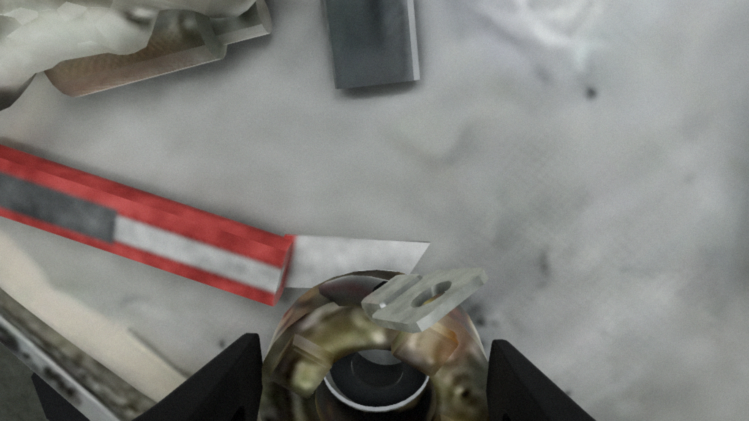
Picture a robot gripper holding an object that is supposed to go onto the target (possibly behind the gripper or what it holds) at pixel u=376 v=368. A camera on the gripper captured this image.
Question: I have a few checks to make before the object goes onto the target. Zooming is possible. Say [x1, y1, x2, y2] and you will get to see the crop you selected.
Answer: [240, 121, 540, 421]
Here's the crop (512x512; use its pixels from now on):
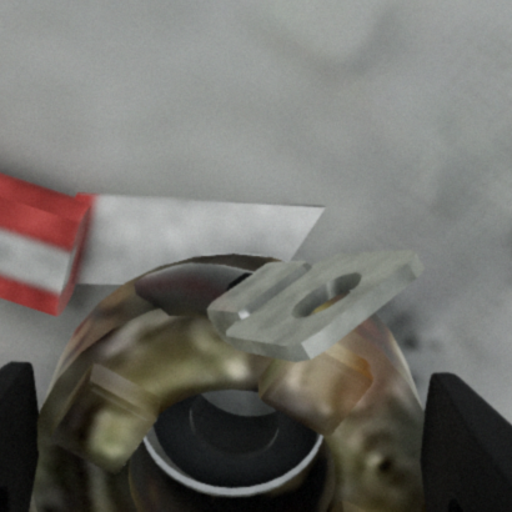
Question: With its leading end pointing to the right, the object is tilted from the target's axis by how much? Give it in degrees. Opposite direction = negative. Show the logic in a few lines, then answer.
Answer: Leading end at (232, 411)
20 mm back along its center line: (231, 505)
If it were straight, that would be at (212, 502)
The difference has a component of 19.6 px to the right
At about 7.86 px/mm, that's 19.6 / 7.86 = 2.5 mm
Its tail end leans asin(2.5 / 20) = 7° that way, so its leading end points to the left
=> -7
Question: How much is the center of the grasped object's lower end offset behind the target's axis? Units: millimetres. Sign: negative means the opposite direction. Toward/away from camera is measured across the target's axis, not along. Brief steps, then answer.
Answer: Leading end at (232, 411), target at (233, 421)
Gap along the axis ≈ 3.3 mm
Pushed straight on, it lands at (235, 398)
Its miss has a component of 22.8 px toward the viewer
Scale that way ≈ 5.52 px/mm
Offset = 22.8 / 5.52 = 4.1 mm
=> -4.1
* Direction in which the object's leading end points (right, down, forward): [0.01, -0.31, 0.95]
